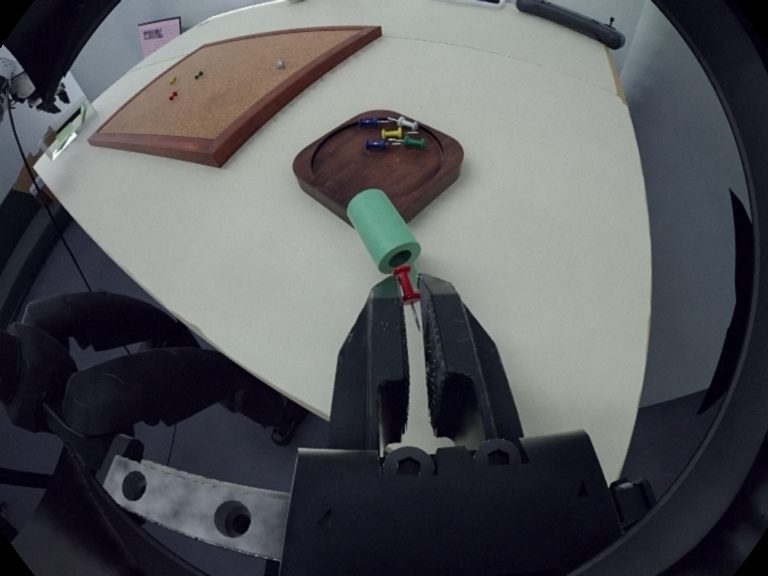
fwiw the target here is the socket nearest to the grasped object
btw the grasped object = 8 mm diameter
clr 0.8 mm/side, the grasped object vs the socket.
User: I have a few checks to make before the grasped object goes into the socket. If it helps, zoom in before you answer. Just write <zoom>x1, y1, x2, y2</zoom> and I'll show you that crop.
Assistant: <zoom>310, 210, 460, 360</zoom>
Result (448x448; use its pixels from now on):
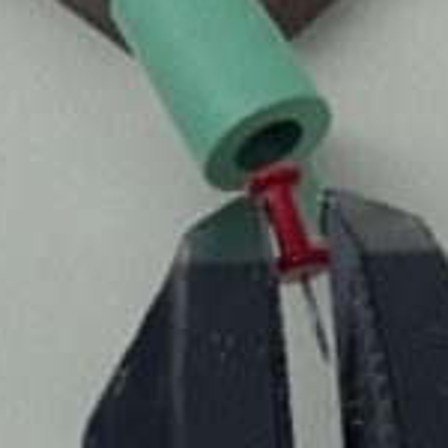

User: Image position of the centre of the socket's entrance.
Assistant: (269, 146)

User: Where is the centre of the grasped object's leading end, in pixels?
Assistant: (272, 175)

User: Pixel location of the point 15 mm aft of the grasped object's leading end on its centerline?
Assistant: (307, 292)

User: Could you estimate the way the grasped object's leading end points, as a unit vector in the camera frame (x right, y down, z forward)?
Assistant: [-0.24, -0.90, 0.36]

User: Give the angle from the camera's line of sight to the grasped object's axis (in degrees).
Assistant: 66

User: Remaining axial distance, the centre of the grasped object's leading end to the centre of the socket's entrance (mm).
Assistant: 4.7 mm

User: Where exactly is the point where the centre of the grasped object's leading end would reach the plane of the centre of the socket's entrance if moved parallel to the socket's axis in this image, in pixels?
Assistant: (254, 145)

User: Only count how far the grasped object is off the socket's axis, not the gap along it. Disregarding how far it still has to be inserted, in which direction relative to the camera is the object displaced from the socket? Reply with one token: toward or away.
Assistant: toward

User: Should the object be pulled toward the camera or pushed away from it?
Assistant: pushed

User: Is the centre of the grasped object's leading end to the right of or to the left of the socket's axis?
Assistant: left

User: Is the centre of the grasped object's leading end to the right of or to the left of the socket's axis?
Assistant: left

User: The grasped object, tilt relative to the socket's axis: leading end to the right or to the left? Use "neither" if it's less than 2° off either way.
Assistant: right

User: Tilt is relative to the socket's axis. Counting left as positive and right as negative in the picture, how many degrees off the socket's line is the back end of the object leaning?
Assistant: 13°
